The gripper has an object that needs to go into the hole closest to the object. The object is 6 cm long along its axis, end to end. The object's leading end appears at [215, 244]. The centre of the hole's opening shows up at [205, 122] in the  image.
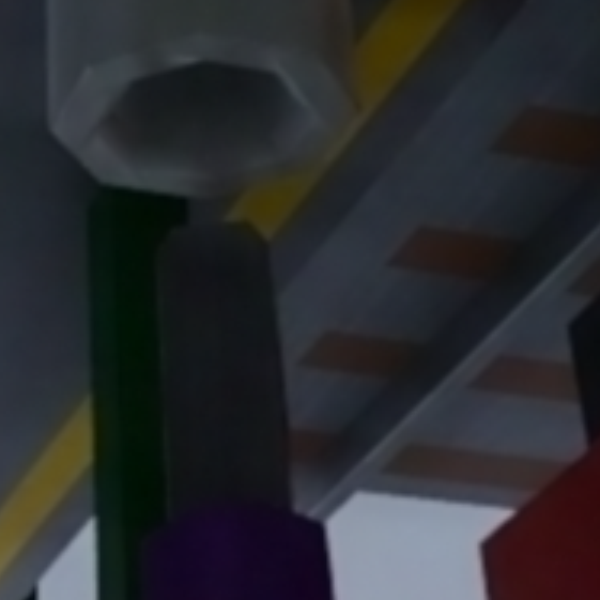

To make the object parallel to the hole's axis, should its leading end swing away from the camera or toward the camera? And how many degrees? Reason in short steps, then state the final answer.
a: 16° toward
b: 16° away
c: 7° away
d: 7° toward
If it were straight, the object would be seen about 61° from end-on
It's seen about 54° from end-on
Its tail end leans 61 - 54 = 7° toward the camera, so its leading end points away from the camera
Answer: d
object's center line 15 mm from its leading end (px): [228, 426]
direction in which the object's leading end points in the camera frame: [-0.04, -0.68, 0.73]
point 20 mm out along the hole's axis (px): [221, 367]
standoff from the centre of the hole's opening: 10.7 mm
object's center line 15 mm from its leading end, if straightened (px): [228, 439]
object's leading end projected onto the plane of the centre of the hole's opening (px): [207, 117]
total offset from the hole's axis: 0.7 mm
